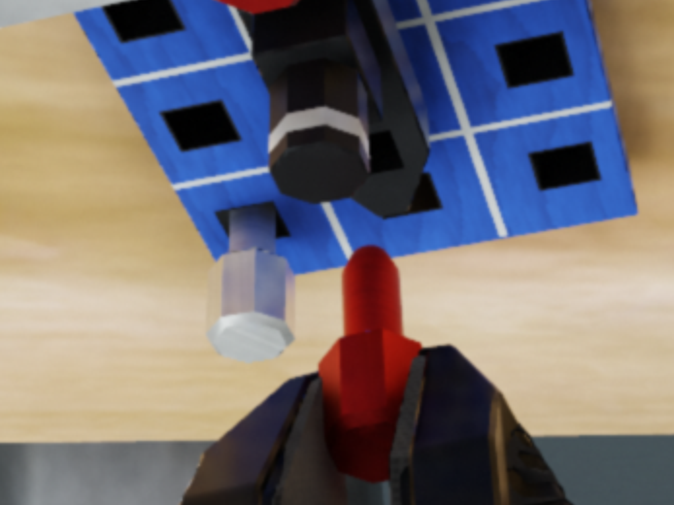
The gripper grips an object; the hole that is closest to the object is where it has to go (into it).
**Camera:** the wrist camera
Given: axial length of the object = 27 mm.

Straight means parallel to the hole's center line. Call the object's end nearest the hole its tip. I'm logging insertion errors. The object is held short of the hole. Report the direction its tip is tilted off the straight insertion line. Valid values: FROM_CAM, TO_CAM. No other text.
FROM_CAM

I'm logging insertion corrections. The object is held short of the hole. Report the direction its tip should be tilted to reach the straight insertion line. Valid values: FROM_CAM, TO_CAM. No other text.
TO_CAM

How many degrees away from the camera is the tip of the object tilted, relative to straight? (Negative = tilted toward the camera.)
9°

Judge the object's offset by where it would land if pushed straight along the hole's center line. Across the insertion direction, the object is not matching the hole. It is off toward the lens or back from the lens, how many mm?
Toward the lens, 8.0 mm.

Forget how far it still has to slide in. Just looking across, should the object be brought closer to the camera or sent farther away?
farther away

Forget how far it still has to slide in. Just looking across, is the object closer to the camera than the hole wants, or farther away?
closer
